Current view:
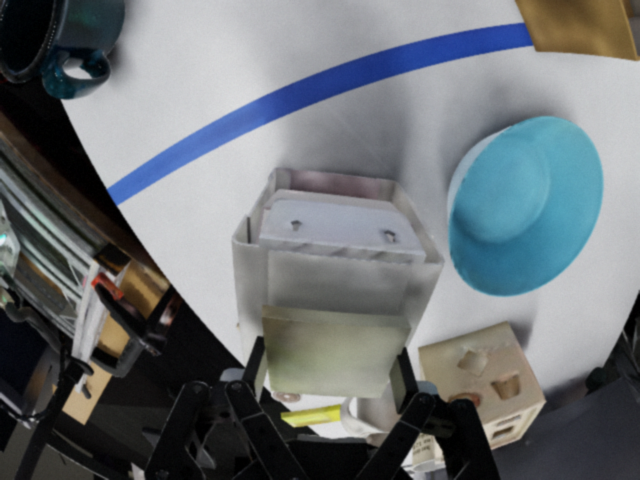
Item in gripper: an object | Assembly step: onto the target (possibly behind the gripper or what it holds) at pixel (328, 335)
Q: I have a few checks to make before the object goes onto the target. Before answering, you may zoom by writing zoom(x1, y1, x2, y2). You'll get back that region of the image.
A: zoom(170, 140, 460, 430)
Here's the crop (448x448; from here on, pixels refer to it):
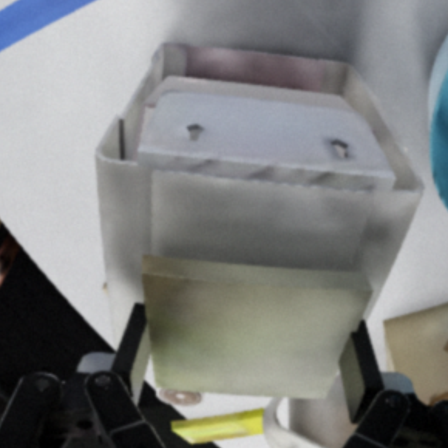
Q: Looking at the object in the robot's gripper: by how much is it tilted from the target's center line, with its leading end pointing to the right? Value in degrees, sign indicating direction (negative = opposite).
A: 0
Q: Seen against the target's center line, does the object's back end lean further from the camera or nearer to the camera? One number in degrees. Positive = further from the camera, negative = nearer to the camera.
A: 1
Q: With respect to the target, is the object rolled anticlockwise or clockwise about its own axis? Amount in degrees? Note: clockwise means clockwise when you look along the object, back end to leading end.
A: 2° anticlockwise
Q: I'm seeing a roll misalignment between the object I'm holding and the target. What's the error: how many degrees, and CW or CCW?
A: 2° CCW
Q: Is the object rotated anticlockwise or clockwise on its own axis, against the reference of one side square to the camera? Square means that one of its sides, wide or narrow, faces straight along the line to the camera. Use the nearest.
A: clockwise
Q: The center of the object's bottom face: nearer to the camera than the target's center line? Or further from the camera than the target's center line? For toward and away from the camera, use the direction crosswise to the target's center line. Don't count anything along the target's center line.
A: further
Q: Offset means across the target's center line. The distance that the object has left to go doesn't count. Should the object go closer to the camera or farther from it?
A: Closer
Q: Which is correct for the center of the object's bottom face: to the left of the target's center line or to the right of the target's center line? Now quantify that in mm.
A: 1 mm right
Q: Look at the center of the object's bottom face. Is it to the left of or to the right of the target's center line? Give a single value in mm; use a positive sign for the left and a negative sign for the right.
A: -1
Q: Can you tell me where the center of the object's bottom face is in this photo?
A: [246, 331]
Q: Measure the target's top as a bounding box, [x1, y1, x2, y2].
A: [150, 170, 377, 380]
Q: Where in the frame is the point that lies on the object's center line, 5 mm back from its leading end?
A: [246, 341]
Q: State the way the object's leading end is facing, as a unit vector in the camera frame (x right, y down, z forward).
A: [0.03, -0.54, 0.84]
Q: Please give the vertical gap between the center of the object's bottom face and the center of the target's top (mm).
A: 5
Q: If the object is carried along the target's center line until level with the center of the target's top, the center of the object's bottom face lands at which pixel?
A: [246, 322]
